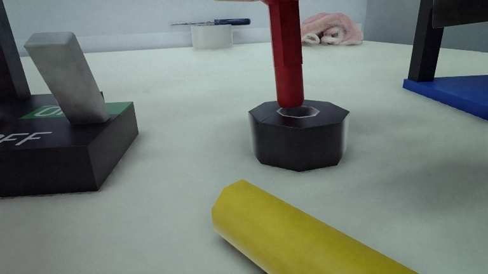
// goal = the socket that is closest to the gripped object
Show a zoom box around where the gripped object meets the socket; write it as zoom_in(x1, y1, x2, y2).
zoom_in(210, 10, 350, 150)
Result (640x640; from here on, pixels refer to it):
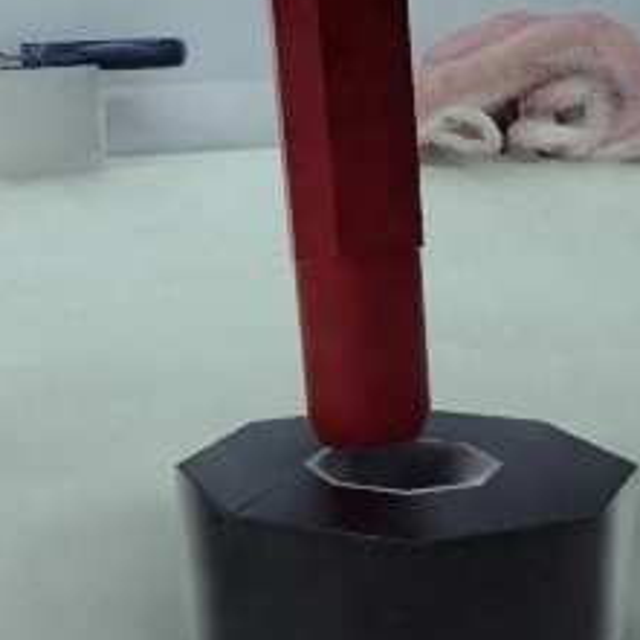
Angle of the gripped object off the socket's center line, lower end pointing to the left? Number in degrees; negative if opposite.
-5.9
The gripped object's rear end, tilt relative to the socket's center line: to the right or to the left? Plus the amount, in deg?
Left, 5.9°
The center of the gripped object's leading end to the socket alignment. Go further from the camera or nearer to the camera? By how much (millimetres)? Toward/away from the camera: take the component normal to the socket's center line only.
Nearer, 3.3 mm
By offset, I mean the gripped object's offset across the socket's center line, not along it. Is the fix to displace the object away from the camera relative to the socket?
No
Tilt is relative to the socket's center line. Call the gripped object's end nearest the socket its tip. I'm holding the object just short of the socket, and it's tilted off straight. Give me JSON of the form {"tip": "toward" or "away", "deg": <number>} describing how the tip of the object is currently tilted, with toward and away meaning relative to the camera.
{"tip": "toward", "deg": 5.1}
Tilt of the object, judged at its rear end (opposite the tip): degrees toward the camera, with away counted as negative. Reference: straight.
-5.1°
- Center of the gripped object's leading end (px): (371,439)
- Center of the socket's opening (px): (401,463)
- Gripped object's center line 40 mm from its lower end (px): (339,37)
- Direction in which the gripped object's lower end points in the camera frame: [0.12, 0.96, 0.27]
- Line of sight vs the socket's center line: 73.1°
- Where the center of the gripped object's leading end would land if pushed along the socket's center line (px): (370,453)
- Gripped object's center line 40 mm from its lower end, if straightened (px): (381,32)
